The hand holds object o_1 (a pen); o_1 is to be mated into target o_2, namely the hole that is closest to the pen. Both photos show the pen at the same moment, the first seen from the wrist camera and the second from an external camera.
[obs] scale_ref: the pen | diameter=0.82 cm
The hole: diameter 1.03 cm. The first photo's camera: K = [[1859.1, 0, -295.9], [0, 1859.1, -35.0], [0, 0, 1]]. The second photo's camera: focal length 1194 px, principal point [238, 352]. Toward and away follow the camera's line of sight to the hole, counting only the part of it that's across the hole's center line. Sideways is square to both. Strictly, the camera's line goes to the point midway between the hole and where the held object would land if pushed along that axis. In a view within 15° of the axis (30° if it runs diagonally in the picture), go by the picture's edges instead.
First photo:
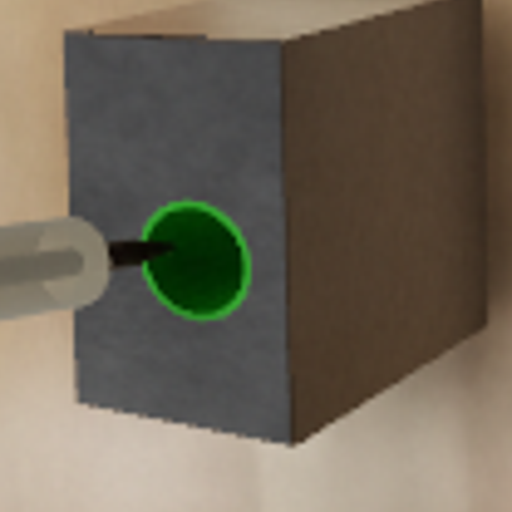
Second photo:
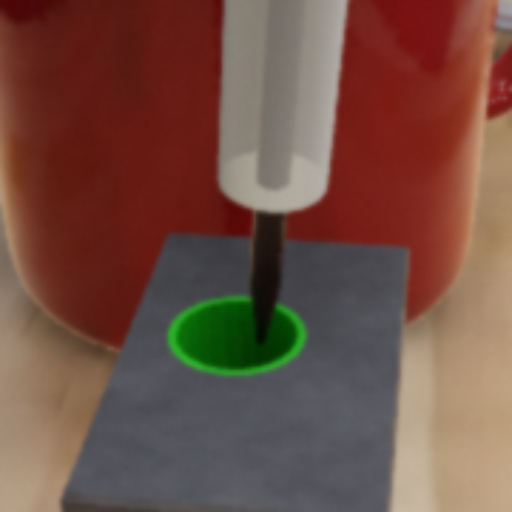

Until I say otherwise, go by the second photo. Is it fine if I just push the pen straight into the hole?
No. Tilt the pen's tail end 3.7° to the left and 6.7° further from the camera, pivoting on its leading end. Move the pen 2 mm to the left and 1 mm further from the camera. Then push it straight in.
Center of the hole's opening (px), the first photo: [194, 260]
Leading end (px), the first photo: [172, 246]
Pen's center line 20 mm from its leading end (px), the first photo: [45, 265]
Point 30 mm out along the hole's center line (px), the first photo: [22, 334]
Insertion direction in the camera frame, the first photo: [0.68, -0.09, 0.73]
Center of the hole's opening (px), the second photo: [236, 334]
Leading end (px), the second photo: [260, 341]
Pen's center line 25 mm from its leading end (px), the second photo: [281, 72]
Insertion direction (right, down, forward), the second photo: [0.02, 0.82, 0.58]
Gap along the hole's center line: 0 mm
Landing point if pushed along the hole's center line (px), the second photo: [260, 343]
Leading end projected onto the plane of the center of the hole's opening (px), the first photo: [173, 246]

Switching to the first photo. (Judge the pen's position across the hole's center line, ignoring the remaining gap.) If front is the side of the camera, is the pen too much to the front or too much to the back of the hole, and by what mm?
Too much to the back, 1 mm.

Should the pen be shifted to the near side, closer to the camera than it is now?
Yes
